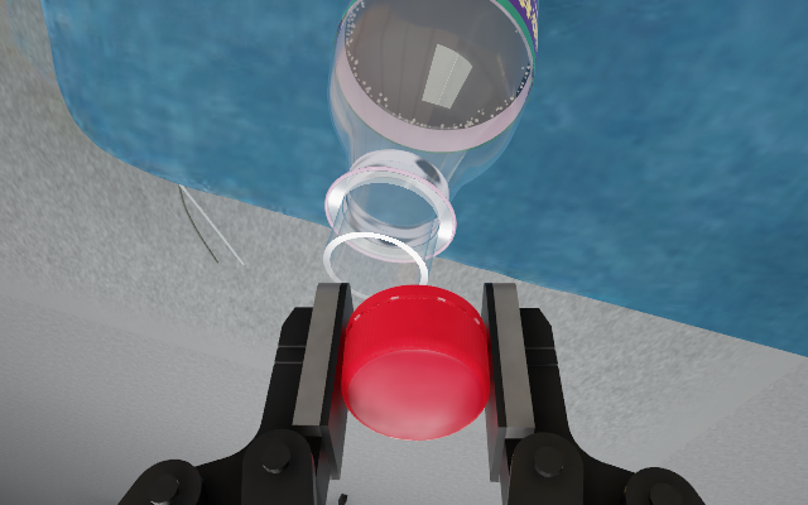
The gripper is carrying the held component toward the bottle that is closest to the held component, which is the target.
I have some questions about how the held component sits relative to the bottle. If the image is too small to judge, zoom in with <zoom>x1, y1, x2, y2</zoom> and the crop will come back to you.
<zoom>270, 170, 600, 500</zoom>
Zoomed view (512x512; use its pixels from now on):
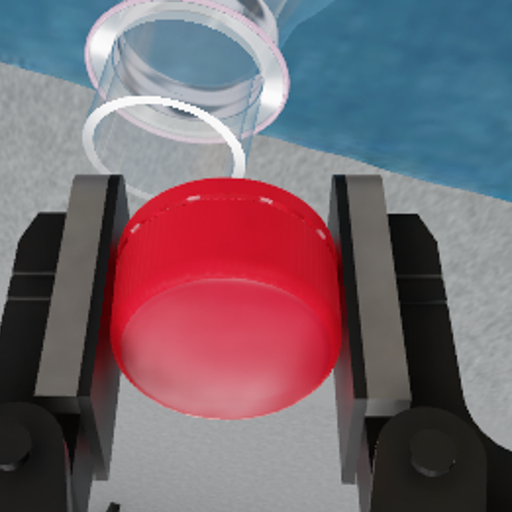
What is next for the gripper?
Swing the held component's tail end 7° left and 14° to the far side, pivoting on its leading end. Shift the held component 12.6 mm left and 1.7 mm to the near side. Then guide it straight on.
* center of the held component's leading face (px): (226, 260)
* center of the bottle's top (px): (163, 153)
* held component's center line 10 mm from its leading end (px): (226, 313)
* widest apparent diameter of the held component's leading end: 217 px
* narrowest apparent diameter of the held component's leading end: 157 px
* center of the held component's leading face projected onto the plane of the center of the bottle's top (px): (243, 181)
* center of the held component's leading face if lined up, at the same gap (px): (140, 231)
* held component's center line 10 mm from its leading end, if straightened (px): (213, 321)
